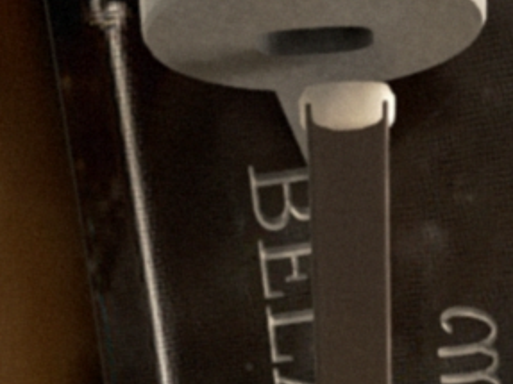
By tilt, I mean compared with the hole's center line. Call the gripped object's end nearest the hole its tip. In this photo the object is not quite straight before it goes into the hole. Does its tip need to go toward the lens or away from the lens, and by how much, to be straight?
Away from the lens, 6°
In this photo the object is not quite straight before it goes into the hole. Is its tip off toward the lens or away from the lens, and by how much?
Toward the lens, 6°
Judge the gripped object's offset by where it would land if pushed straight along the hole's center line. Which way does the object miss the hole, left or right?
right
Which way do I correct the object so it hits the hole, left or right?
left
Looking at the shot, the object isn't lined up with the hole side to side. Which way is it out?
Right
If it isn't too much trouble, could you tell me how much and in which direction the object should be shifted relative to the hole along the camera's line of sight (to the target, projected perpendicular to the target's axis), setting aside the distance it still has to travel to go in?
1.6 mm toward the camera
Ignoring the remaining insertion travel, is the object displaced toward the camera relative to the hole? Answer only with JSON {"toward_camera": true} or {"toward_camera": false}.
{"toward_camera": false}
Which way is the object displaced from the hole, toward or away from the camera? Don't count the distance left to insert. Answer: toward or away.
away
